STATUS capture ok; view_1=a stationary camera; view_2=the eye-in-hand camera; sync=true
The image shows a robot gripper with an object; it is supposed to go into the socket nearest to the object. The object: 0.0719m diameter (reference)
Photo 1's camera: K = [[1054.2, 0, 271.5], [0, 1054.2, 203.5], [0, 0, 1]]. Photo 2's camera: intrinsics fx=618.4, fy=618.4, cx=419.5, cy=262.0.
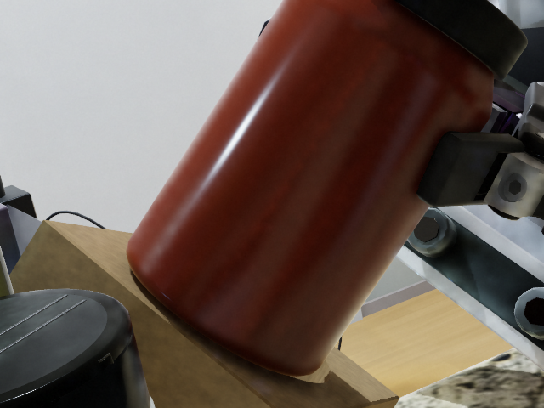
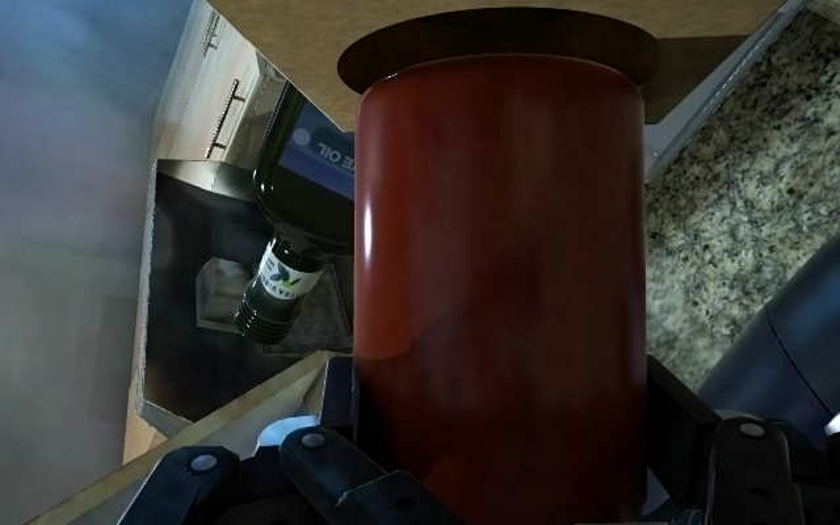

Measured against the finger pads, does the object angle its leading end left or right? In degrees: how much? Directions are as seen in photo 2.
0 degrees
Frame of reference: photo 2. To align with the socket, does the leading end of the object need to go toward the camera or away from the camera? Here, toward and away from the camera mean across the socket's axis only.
toward
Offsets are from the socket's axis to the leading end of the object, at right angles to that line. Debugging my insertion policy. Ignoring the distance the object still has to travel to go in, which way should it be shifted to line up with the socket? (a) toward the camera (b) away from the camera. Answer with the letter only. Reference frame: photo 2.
a
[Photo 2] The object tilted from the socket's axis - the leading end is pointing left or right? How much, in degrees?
0 degrees
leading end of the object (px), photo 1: x=218, y=313
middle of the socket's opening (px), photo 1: x=238, y=315
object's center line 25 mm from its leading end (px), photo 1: x=261, y=248
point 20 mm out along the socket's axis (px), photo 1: x=271, y=265
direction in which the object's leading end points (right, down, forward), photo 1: [-0.55, 0.83, 0.13]
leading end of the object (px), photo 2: x=495, y=98
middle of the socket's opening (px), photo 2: x=495, y=75
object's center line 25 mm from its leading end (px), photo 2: x=495, y=195
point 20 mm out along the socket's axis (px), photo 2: x=495, y=161
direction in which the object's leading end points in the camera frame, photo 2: [0.00, -1.00, 0.03]
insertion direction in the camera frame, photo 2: [0.01, -1.00, 0.02]
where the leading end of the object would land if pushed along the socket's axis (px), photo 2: x=495, y=95
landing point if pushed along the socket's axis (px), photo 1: x=216, y=315
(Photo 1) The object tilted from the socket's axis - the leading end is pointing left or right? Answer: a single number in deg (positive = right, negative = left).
0
